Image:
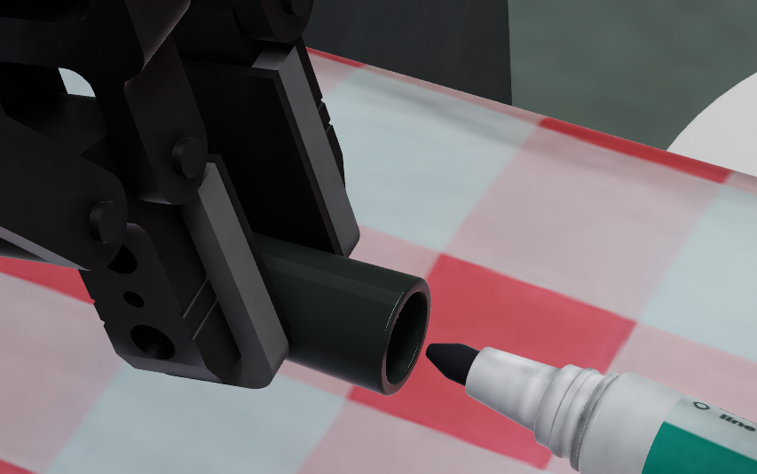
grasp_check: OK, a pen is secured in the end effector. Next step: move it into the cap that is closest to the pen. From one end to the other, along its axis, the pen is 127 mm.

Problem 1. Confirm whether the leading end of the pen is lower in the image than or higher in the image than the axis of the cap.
Lower

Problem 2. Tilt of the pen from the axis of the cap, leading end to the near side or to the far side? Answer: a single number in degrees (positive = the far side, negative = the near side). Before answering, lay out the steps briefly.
If it were straight, the pen would be seen about 73° from end-on
It's seen about 72° from end-on
Its rear end leans 73 - 72 = 1° to the near side, so its leading end points to the far side
=> 1

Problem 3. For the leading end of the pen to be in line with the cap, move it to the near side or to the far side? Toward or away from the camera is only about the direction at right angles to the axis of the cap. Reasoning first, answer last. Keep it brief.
Leading end at (428, 349), cap at (406, 337)
Gap along the axis ≈ 1.8 mm
Pushed straight in, it lands at (415, 345)
Its miss has a component of 11.0 px to the far side
Scale that way ≈ 2.28 px/mm
Offset = 11.0 / 2.28 = 4.8 mm
=> Near side
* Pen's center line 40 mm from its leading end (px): (697, 464)
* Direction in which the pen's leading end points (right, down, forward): [-0.87, -0.36, 0.34]
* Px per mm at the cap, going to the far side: 2.3
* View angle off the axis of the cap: 72°
